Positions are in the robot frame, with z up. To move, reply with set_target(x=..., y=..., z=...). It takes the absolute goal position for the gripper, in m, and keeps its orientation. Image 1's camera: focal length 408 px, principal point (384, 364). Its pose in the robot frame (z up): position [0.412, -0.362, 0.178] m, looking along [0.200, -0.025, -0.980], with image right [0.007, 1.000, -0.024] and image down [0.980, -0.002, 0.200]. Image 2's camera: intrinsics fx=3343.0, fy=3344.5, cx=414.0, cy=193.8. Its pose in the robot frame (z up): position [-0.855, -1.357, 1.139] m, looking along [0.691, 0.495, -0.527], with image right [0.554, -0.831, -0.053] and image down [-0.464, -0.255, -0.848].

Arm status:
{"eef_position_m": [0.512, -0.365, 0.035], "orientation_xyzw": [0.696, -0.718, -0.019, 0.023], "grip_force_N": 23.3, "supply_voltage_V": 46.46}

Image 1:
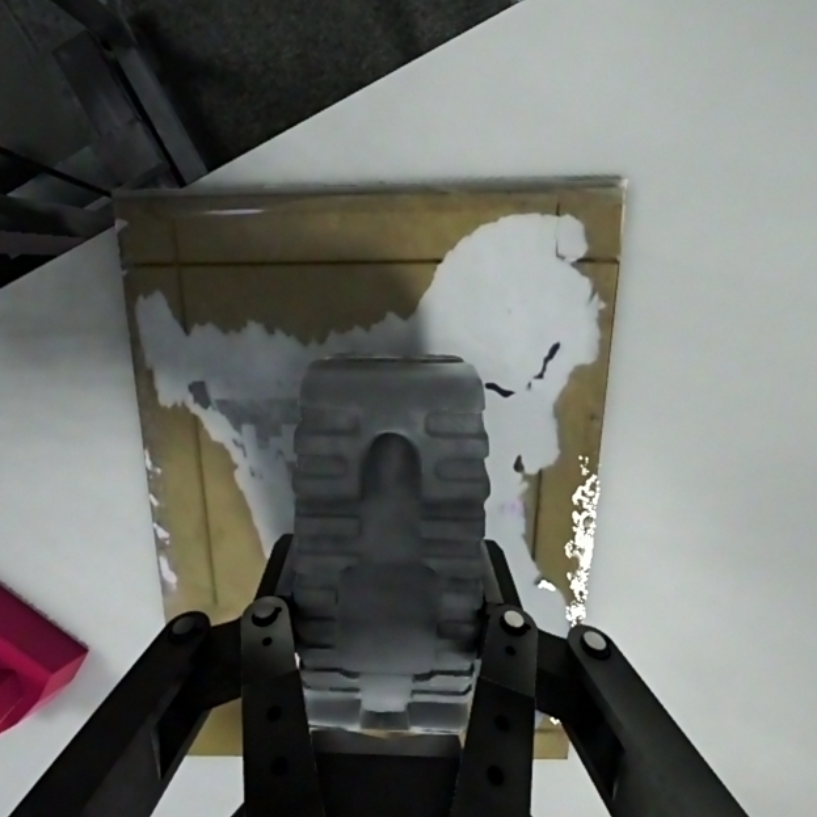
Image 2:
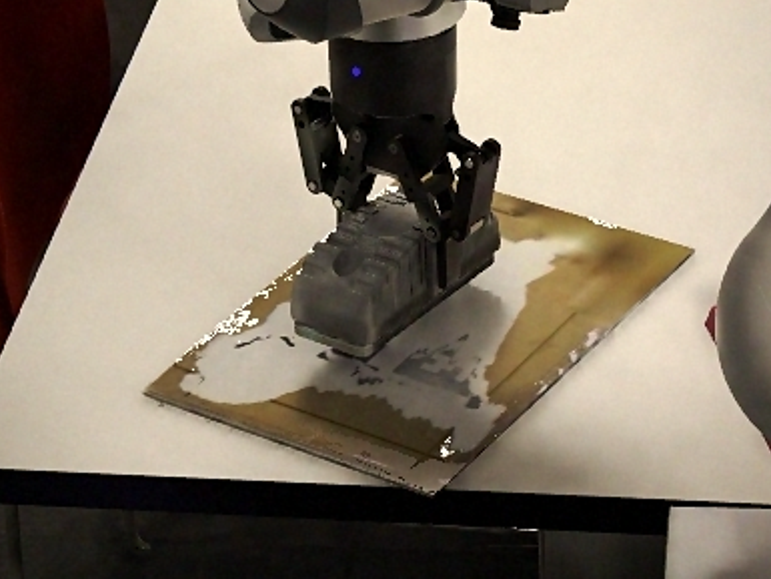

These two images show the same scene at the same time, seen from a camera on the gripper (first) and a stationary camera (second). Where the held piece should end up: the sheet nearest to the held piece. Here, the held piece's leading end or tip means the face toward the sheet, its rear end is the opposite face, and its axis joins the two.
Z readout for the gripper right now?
0.035

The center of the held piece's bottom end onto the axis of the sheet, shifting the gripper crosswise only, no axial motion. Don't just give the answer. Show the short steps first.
Now at [0.512, -0.365, 0.035]
Move by [0.012, -0.011, 0.000]
x: 0.512 + 0.012 = 0.524
y: -0.365 - 0.011 = -0.376
z: 0.035 + 0.000 = 0.035
Answer: set_target(x=0.524, y=-0.376, z=0.035)
